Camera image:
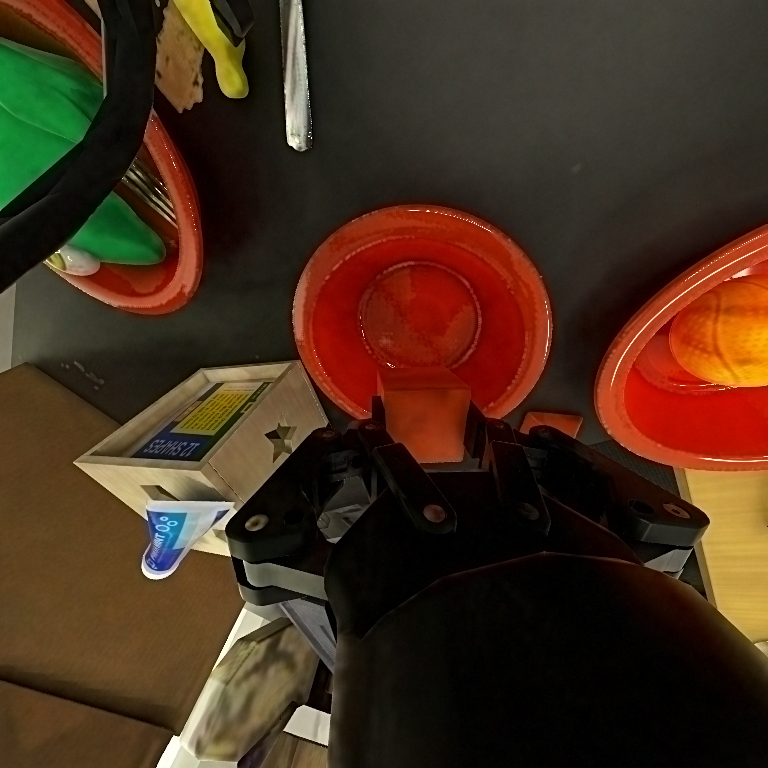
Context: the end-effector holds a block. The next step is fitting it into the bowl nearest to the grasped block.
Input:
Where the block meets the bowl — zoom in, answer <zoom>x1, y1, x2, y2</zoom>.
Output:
<zoom>220, 130, 670, 580</zoom>
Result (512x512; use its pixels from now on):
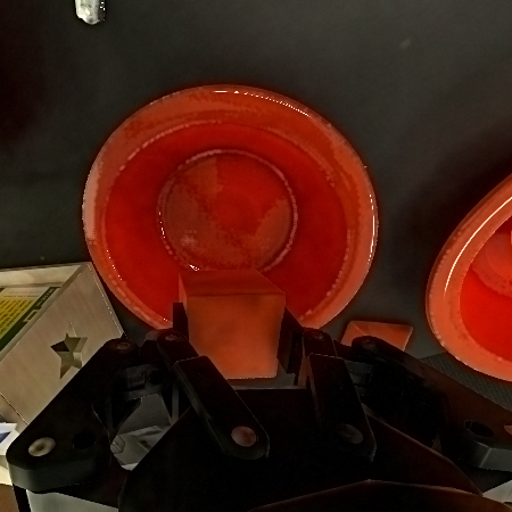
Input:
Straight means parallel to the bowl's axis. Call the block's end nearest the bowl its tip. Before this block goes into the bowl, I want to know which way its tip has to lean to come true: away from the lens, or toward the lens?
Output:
Toward the lens
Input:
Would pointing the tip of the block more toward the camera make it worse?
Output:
No
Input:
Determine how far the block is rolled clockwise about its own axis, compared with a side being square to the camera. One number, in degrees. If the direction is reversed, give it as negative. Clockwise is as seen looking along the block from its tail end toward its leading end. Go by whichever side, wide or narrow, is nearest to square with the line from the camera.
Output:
18
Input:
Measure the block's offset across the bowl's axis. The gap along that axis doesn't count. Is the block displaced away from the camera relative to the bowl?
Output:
Yes
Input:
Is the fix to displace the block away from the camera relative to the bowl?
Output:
No
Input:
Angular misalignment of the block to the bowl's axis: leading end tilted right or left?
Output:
Left
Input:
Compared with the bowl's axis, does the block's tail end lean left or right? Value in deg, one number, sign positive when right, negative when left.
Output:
13
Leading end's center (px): [216, 305]
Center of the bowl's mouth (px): [213, 255]
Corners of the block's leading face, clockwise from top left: [178, 270], [256, 268], [250, 338], [179, 340]
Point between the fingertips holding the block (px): [225, 316]
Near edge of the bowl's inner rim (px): [246, 123]
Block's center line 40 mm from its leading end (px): [227, 339]
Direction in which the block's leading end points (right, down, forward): [-0.05, -0.37, 0.93]
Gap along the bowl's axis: 19 mm
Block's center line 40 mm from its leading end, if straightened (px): [205, 354]
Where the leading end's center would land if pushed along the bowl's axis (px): [220, 287]
